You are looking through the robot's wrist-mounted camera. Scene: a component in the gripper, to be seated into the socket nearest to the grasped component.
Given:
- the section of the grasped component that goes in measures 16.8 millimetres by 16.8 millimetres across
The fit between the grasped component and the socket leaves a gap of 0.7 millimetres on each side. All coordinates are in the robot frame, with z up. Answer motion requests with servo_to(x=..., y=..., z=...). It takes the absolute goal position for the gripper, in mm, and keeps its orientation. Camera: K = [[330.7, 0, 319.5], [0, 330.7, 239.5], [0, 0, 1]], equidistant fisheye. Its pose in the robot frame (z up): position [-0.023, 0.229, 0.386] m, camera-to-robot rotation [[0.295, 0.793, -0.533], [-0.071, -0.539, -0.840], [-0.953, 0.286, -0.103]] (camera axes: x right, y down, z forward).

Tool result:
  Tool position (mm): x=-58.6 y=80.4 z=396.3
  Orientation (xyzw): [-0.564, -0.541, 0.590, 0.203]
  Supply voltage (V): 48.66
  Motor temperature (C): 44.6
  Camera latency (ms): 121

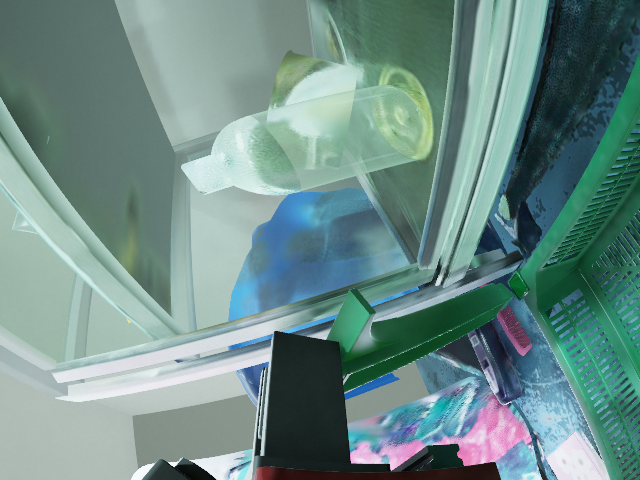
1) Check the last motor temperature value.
44.6 C
